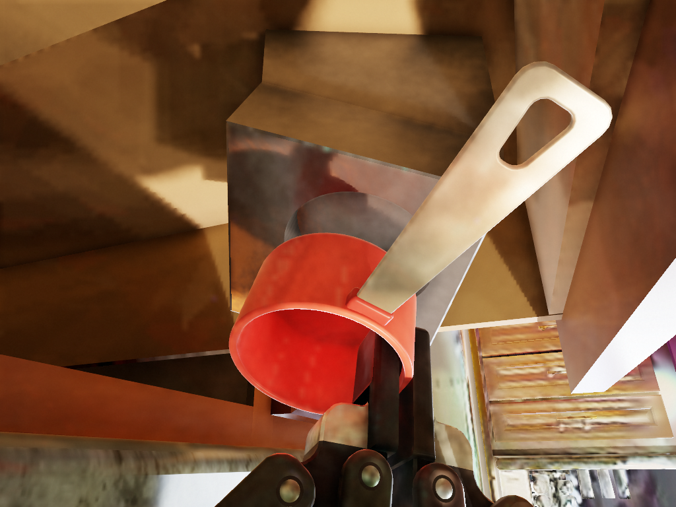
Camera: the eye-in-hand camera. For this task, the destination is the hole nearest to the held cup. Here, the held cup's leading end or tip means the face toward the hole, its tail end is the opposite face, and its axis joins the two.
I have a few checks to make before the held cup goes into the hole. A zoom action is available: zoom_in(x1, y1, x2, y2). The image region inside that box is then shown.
zoom_in(180, 120, 490, 430)
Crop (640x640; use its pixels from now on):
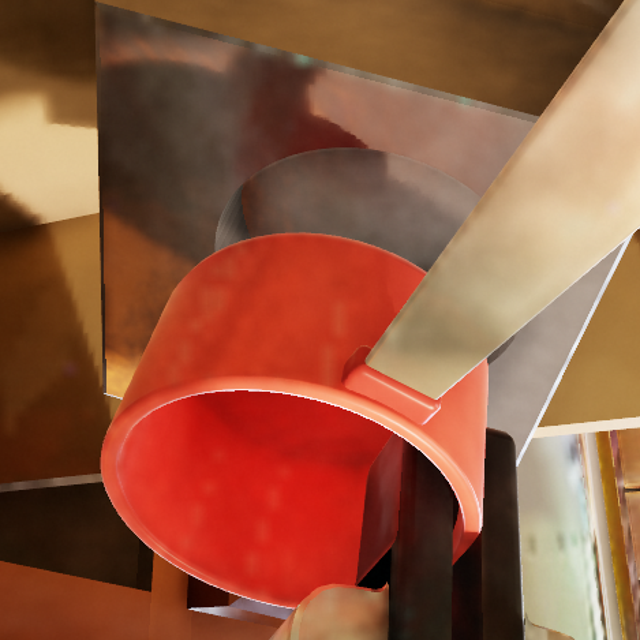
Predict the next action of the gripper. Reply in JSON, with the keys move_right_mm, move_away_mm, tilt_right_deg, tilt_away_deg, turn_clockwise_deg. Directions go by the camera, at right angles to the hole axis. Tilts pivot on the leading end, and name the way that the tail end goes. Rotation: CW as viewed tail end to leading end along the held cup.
{"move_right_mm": 3.2, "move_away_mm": 4.3, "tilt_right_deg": -3, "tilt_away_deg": 1, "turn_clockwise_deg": 0}
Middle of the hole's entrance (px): (366, 281)
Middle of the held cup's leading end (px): (325, 349)
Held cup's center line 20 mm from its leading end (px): (301, 447)
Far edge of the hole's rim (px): (334, 380)
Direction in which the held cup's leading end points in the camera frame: [0.17, -0.66, 0.73]
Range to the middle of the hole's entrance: 17.2 cm
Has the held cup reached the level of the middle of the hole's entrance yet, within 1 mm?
No
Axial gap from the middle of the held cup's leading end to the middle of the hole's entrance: 22.6 mm
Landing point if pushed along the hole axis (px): (354, 259)
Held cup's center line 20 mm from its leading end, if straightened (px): (293, 446)
